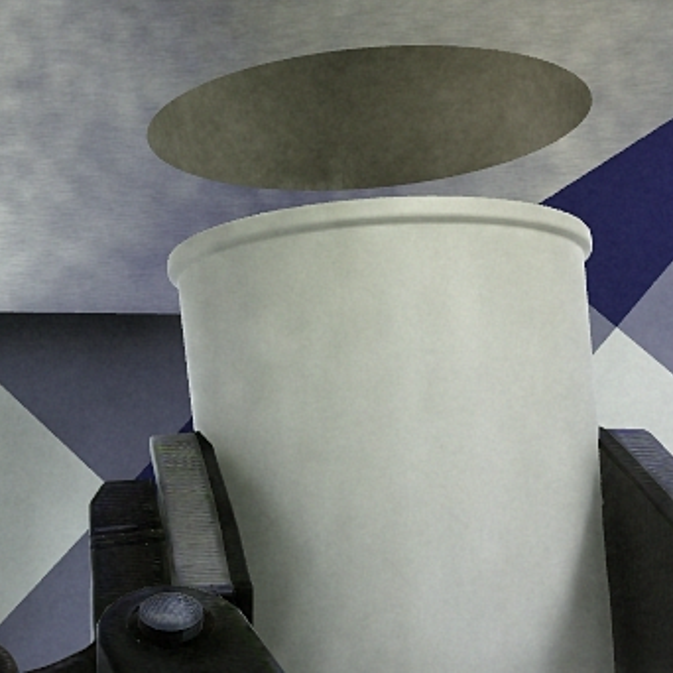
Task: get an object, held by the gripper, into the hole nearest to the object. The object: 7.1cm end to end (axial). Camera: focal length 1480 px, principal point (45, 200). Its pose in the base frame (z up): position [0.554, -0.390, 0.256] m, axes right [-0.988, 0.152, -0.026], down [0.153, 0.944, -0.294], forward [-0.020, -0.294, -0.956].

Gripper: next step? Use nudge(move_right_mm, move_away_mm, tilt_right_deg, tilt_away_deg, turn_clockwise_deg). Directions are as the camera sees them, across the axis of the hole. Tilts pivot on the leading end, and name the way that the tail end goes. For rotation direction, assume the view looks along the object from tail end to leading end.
nudge(0.1, -4.6, 0, -1, 0)
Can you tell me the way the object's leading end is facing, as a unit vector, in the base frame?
[-0.13, -0.99, 0.01]
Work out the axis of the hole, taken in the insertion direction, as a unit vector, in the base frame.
[-0.13, -0.99, 0.00]
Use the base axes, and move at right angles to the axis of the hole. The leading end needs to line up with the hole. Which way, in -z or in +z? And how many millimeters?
+z, 5 mm
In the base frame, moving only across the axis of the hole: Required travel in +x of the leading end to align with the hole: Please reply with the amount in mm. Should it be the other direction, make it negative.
1
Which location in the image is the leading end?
(373, 251)
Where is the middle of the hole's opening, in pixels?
(363, 127)
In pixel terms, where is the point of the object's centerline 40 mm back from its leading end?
(406, 622)
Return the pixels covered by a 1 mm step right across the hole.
9.2
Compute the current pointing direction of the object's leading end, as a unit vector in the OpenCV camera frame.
[-0.02, -0.96, 0.28]
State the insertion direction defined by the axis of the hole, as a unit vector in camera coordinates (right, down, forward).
[-0.02, -0.96, 0.29]
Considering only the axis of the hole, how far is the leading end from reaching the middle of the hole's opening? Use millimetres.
13 mm
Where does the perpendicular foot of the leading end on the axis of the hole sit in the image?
(374, 240)
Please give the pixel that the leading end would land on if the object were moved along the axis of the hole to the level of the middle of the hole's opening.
(364, 140)
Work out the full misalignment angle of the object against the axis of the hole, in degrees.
0.7 degrees
